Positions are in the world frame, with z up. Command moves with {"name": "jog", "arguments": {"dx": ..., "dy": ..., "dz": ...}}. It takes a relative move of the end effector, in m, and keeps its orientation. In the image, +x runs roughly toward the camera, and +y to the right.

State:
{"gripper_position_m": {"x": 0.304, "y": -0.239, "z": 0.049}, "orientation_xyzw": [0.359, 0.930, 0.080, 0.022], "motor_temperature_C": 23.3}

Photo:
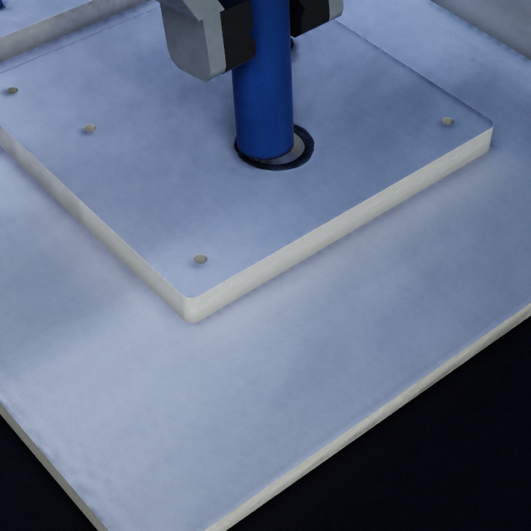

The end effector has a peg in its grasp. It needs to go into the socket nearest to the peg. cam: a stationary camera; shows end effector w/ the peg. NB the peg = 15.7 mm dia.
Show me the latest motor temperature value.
23.3 C
